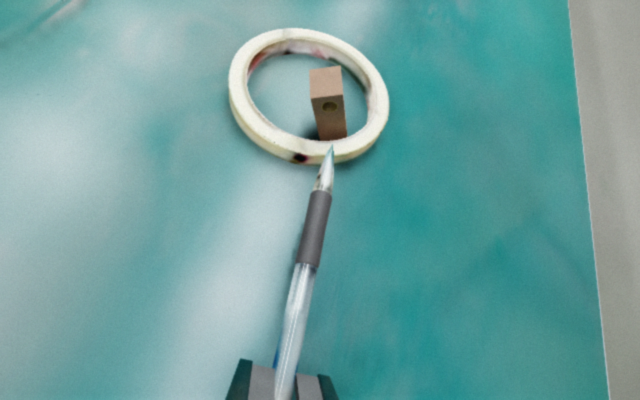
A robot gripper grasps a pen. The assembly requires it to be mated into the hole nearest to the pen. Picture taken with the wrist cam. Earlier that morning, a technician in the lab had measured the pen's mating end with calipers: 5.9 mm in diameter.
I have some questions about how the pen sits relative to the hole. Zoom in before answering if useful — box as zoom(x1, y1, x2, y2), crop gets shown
zoom(250, 60, 400, 210)
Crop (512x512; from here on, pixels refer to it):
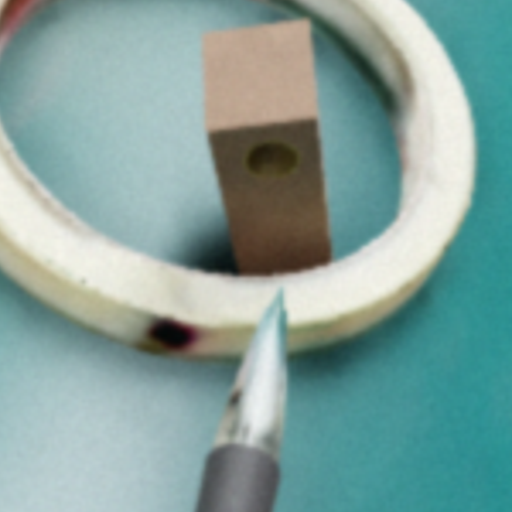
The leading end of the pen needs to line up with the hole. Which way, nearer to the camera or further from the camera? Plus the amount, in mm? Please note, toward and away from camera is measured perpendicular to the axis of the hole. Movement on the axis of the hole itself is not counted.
Further, 2.6 mm
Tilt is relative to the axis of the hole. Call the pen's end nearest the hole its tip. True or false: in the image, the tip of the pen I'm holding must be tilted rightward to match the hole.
False
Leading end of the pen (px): (281, 287)
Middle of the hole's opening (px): (271, 160)
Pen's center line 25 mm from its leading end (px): (246, 452)
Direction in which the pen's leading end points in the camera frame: [0.19, -0.89, 0.42]
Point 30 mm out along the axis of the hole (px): (283, 338)
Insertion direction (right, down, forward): [-0.04, -0.91, 0.42]
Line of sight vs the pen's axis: 55°
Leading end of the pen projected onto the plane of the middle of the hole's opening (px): (271, 147)
